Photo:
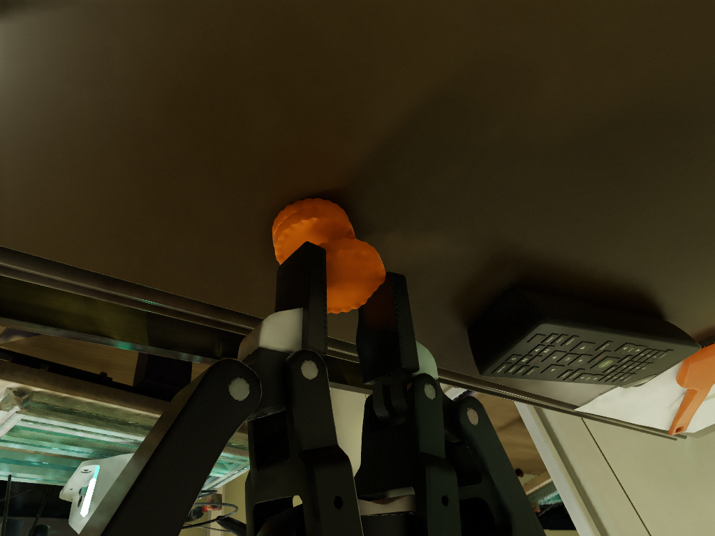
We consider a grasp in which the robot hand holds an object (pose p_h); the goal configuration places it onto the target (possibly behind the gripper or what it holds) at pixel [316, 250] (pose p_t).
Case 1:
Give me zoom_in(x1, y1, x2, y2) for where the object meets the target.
zoom_in(240, 150, 470, 380)
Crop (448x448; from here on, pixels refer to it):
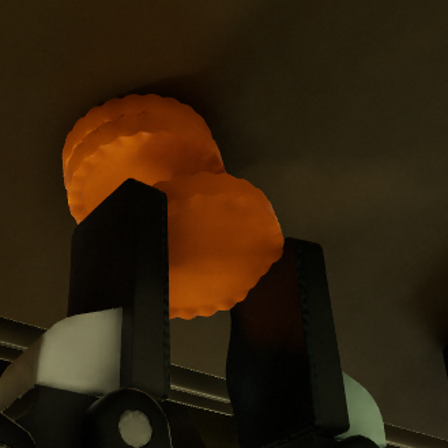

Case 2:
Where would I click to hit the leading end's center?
(192, 236)

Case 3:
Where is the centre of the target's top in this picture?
(149, 195)

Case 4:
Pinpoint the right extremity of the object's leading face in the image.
(274, 217)

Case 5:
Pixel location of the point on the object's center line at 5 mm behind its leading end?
(197, 255)

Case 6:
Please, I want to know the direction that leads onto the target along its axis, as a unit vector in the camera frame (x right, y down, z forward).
[-0.19, -0.71, 0.67]

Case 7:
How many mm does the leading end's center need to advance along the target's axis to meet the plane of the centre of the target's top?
14.7 mm

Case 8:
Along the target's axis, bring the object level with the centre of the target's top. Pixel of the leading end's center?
(180, 184)

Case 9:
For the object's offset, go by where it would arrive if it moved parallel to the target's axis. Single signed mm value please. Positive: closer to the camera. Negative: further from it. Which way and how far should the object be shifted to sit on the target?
-1.4

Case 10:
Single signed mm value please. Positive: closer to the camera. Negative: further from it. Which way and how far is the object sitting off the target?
1.4

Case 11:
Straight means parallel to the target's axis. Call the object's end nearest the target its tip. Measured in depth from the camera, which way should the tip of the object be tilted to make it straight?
Toward the camera

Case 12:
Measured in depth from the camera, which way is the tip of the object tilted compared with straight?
Away from the camera

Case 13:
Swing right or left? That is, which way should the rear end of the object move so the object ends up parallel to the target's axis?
Left

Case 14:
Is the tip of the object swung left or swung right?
It's swung left.
